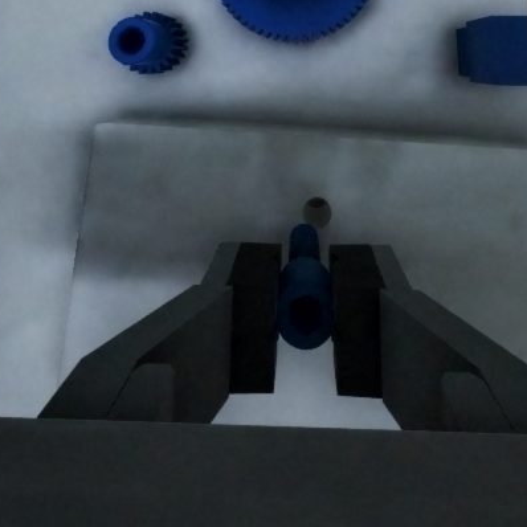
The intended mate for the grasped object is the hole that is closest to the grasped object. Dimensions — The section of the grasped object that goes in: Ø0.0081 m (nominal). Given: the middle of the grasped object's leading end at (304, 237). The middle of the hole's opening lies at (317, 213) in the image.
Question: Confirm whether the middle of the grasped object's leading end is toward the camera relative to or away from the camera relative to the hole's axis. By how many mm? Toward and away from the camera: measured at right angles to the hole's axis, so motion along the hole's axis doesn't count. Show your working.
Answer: Leading end at (304, 237), hole at (317, 213)
Gap along the axis ≈ 6.2 mm
Pushed straight in, it lands at (304, 226)
Its miss has a component of 12.7 px away from the camera
Scale that way ≈ 3.46 px/mm
Offset = 12.7 / 3.46 = 3.7 mm
Final answer: 3.7 mm away
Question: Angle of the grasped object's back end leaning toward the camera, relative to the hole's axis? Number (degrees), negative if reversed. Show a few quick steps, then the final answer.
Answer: If it were straight, the grasped object would be seen about 28° from end-on
It's seen about 27° from end-on
Its back end leans 28 - 27 = 1° toward the camera, so its leading end points away from the camera
Final answer: 1
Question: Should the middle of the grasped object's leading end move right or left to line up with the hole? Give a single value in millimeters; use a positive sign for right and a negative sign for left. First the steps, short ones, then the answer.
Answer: Leading end at (304, 237), hole at (317, 213)
Gap along the axis ≈ 6.2 mm
Pushed straight in, it lands at (304, 226)
Its miss has a component of 13.5 px left
Scale that way ≈ 3.19 px/mm
Offset = 13.5 / 3.19 = 4.2 mm
Final answer: 4.2
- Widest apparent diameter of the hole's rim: 31 px
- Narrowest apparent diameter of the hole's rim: 28 px
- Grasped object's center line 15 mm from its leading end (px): (304, 272)
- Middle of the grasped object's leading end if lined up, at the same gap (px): (318, 223)
